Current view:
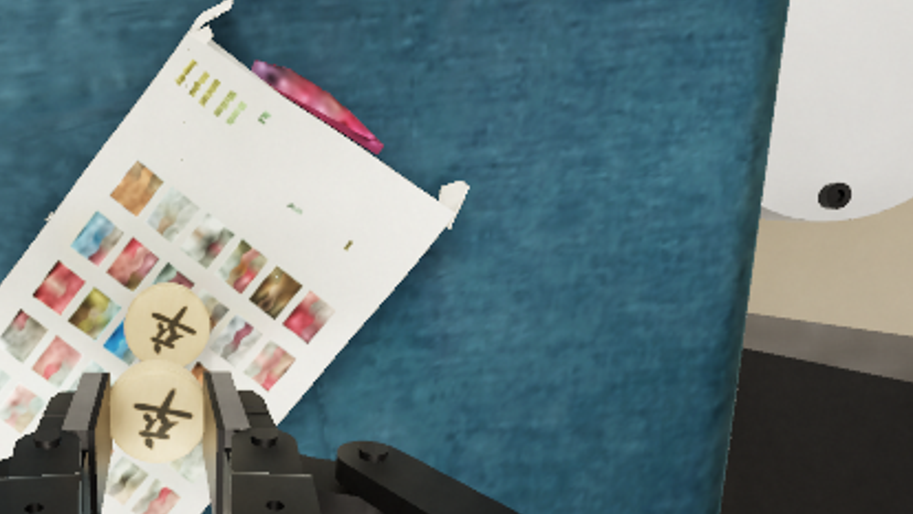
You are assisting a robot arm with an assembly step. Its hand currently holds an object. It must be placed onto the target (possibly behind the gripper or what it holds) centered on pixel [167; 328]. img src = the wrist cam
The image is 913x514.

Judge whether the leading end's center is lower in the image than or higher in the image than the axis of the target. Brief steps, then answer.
Leading end at (157, 404), target at (167, 328)
Gap along the axis ≈ 21.7 mm
Pushed straight on, it lands at (157, 384)
Its miss has a component of 55.7 px down in the image
Scale that way ≈ 3.33 px/mm
Offset = 55.7 / 3.33 = 16.7 mm
So: lower
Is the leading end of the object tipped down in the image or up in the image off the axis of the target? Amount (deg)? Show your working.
Leading end at (157, 404)
10 mm back along its center line: (156, 418)
If it were straight, that would be at (156, 415)
The difference has a component of 3.3 px down in the image
At about 3.9 px/mm, that's 3.3 / 3.9 = 0.8 mm
Its tail end leans asin(0.8 / 10) = 5° that way, so its leading end points up in the image
So: up, 5°
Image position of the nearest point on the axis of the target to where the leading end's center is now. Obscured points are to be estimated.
(168, 341)
